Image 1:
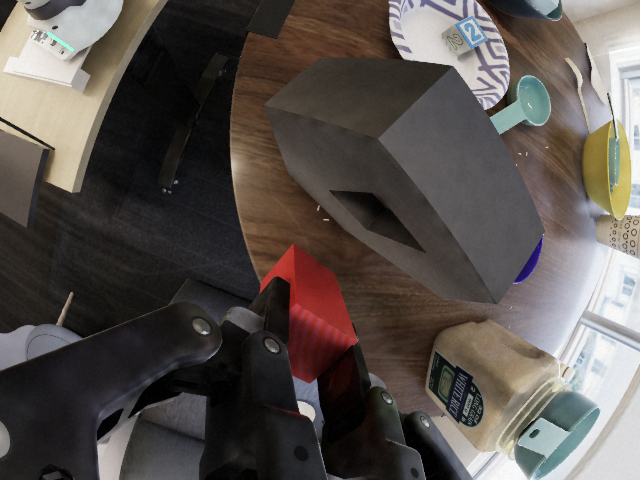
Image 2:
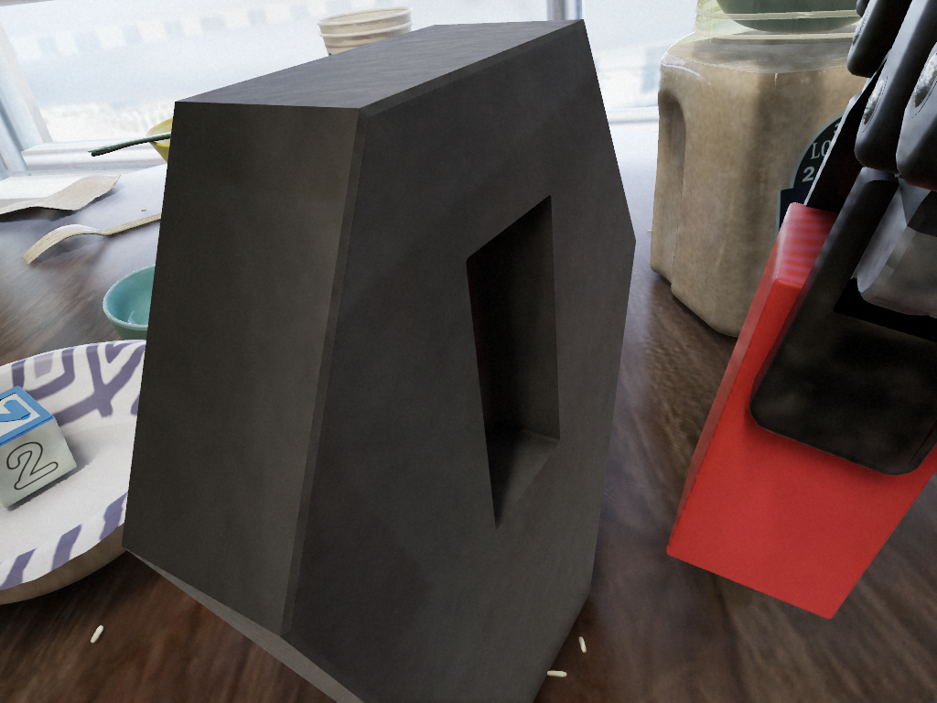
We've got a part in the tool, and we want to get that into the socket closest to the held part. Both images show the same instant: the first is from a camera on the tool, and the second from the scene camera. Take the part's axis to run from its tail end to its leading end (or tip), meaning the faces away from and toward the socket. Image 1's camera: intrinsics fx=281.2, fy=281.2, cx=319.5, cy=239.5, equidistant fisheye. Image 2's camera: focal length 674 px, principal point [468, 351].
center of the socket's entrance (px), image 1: [369, 216]
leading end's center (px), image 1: [320, 284]
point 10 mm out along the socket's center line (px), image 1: [355, 231]
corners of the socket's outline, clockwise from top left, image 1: [328, 190], [376, 193], [427, 253], [366, 229]
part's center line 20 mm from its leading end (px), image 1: [292, 314]
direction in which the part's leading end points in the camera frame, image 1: [0.64, -0.74, -0.19]
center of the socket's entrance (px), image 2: [522, 369]
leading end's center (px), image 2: [723, 388]
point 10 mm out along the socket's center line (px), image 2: [568, 380]
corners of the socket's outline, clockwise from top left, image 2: [465, 259], [551, 193], [560, 441], [496, 531]
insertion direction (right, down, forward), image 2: [-0.85, -0.20, 0.48]
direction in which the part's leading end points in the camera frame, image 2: [-0.90, -0.31, 0.30]
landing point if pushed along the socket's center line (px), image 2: [530, 345]
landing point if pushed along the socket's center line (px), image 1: [378, 222]
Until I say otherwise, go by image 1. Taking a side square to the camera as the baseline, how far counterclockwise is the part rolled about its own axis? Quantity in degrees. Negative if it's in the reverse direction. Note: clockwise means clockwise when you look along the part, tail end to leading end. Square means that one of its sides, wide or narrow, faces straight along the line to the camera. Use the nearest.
-23
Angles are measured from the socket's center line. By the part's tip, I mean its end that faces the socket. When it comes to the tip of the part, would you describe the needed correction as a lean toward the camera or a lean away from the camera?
Away
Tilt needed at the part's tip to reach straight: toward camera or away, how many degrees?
Away, 12°
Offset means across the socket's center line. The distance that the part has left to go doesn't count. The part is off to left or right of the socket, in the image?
Right
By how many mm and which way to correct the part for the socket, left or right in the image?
4.9 mm left
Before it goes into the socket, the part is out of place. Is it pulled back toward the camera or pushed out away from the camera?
Pulled back
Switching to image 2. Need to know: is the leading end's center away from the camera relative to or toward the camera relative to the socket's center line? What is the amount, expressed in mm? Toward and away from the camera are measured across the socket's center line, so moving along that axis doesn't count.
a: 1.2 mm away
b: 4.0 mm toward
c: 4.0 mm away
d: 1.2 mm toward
a
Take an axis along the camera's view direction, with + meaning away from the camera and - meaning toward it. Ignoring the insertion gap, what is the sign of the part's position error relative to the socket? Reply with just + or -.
+
